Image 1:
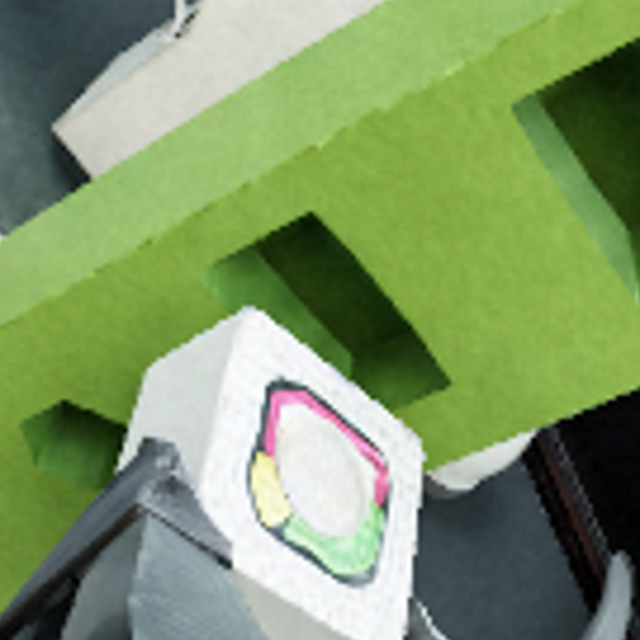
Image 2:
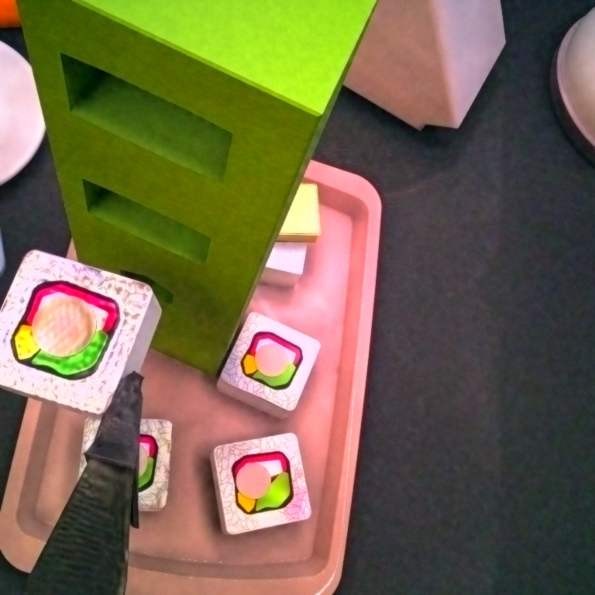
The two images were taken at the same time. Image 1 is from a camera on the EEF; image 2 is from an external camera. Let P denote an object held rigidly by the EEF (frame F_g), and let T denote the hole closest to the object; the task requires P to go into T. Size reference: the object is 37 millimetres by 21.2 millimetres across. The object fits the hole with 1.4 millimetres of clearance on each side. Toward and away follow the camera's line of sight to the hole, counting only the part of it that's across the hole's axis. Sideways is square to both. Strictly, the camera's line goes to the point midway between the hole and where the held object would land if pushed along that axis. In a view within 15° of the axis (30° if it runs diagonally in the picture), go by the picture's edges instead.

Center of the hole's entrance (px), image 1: (327, 330)
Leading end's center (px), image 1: (290, 399)
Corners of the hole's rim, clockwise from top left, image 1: (192, 274), (316, 207), (457, 383), (337, 434)
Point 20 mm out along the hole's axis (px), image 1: (311, 416)
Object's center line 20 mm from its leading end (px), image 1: (267, 513)
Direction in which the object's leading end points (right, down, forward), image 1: [0.18, -0.73, 0.66]
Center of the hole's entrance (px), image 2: (146, 224)
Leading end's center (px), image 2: (99, 277)
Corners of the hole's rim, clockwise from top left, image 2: (81, 177), (211, 237), (205, 267), (88, 213)
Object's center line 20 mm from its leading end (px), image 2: (72, 342)
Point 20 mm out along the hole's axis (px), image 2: (115, 281)
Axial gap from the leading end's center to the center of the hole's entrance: 21 mm
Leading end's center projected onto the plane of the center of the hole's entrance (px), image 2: (132, 218)
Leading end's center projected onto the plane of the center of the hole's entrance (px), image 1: (308, 311)
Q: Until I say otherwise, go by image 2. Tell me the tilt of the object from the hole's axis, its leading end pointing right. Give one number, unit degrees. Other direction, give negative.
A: -7
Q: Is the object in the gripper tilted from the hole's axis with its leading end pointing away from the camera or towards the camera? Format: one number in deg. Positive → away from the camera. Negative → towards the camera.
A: -4
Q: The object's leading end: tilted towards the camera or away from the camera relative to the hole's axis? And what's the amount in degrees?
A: 4 degrees towards
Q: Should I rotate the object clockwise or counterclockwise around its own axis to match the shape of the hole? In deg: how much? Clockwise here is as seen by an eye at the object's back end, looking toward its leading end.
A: 7 degrees clockwise
